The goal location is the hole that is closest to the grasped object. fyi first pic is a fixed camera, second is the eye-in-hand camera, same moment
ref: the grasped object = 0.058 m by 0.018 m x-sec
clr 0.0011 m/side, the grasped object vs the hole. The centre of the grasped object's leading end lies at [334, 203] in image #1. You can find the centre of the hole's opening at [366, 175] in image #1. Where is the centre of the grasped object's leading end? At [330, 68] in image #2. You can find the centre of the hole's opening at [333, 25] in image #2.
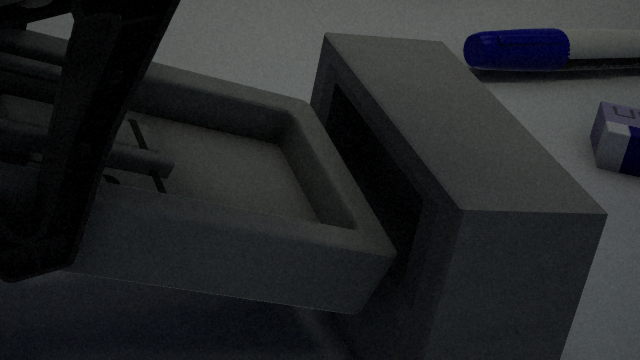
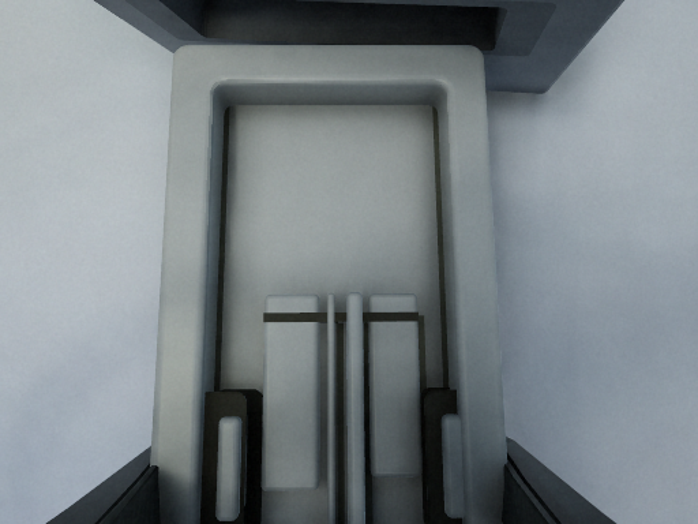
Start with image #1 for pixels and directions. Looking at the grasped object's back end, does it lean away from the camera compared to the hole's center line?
No
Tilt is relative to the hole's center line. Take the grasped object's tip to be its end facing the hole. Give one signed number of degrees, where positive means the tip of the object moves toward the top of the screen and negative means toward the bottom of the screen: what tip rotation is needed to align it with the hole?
8.2
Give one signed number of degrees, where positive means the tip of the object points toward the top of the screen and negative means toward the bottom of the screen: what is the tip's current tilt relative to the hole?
-8.2
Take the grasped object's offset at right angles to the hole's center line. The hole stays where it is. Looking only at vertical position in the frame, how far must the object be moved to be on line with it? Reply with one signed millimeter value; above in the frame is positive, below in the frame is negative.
+6.6 mm
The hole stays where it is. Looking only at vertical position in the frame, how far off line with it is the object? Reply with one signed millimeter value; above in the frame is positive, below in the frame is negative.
-6.6 mm
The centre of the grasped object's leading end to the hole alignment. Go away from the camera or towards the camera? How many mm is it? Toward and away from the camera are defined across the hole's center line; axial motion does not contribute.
Towards, 5.4 mm
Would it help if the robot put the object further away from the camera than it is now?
No
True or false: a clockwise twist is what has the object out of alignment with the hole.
True
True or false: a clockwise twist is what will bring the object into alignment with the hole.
False
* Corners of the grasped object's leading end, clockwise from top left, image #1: [310, 100], [402, 256], [361, 317], [276, 157]
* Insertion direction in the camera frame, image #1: [0.94, 0.03, 0.35]
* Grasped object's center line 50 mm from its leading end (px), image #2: [330, 316]
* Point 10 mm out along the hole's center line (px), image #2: [328, 80]
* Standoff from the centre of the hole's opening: 5.5 mm
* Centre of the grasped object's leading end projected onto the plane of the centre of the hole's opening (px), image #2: [332, 40]
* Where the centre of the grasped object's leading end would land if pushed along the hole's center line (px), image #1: [356, 203]
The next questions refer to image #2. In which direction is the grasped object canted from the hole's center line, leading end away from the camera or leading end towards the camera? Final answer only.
Away
